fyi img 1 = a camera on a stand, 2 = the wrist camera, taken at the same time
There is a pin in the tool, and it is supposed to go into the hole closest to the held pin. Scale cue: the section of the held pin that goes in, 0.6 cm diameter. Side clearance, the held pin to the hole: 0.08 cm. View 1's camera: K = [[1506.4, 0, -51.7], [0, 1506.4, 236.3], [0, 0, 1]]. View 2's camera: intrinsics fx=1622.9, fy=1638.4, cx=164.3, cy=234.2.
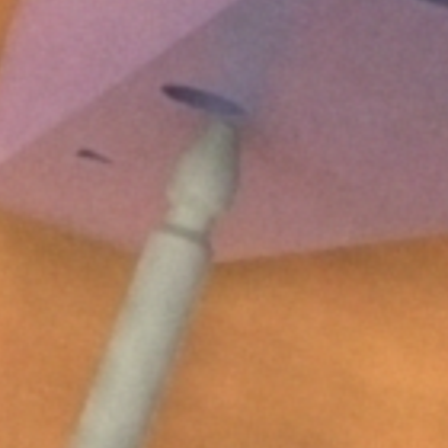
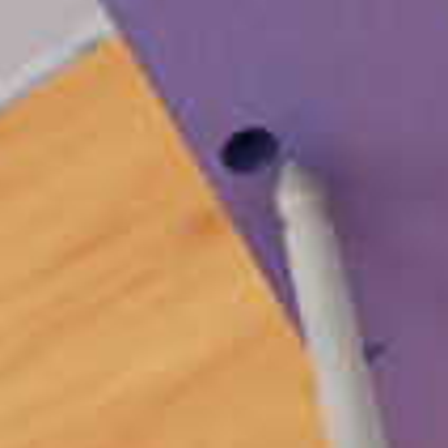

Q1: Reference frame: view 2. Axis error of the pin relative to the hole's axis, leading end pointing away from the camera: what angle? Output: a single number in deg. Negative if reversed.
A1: -1

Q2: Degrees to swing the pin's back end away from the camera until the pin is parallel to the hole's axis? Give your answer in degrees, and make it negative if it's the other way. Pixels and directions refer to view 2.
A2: -1

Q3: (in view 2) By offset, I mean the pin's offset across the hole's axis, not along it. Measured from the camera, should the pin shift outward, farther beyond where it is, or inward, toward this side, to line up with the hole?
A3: Inward

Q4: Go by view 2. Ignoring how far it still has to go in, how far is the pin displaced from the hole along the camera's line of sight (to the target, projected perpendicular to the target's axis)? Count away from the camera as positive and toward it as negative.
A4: +4 mm

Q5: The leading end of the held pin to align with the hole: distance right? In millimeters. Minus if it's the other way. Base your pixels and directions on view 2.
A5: -5

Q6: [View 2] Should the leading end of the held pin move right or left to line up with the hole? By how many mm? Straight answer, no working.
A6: 5 mm left

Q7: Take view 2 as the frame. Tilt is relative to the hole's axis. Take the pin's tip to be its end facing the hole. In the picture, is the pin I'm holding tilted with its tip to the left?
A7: No

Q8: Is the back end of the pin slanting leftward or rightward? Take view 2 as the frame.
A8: It slants leftward.
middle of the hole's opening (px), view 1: [202, 100]
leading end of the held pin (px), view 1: [226, 124]
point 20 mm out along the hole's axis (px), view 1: [134, 319]
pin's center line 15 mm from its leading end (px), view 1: [169, 278]
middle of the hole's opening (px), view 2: [250, 151]
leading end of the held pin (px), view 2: [293, 165]
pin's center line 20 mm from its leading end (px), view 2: [320, 283]
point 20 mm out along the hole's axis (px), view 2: [282, 264]
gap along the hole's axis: 0 mm
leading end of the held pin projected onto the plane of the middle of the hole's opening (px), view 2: [293, 164]
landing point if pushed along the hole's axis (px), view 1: [227, 122]
